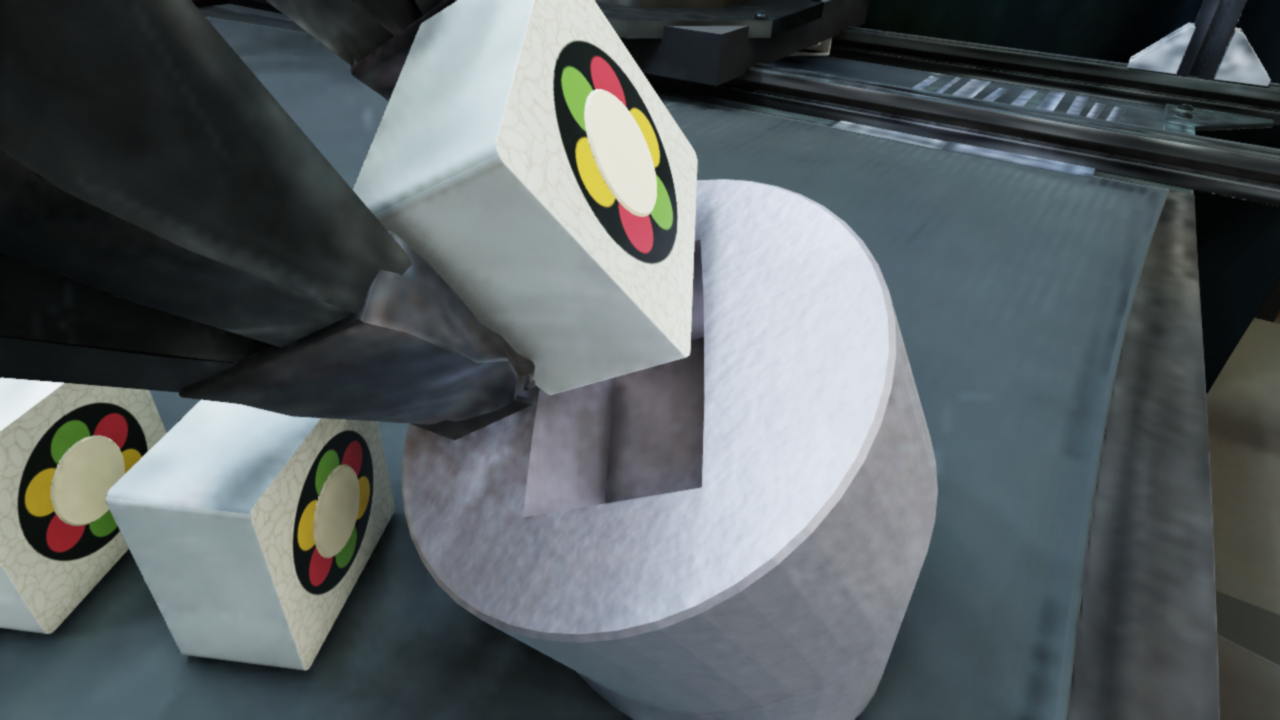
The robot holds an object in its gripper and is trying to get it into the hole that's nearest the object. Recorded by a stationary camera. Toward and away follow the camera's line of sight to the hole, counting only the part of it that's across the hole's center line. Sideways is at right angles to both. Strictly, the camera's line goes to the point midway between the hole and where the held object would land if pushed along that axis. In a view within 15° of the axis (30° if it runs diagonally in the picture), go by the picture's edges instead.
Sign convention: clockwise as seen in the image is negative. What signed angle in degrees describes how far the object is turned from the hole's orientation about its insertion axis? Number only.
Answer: -3

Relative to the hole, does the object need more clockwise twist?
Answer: No.

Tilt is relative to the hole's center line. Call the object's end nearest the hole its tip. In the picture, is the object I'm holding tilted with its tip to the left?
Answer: No

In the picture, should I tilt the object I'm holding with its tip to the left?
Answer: Yes

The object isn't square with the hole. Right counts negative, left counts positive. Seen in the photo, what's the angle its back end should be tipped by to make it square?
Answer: -6°

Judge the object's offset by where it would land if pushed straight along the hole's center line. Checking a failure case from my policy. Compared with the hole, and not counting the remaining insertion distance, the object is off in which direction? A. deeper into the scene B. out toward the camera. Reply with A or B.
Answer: A

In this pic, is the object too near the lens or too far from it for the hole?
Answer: Too far

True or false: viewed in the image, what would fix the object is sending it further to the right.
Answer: False

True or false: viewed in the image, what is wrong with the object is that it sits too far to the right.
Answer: True

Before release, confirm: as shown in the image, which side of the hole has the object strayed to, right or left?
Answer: Right
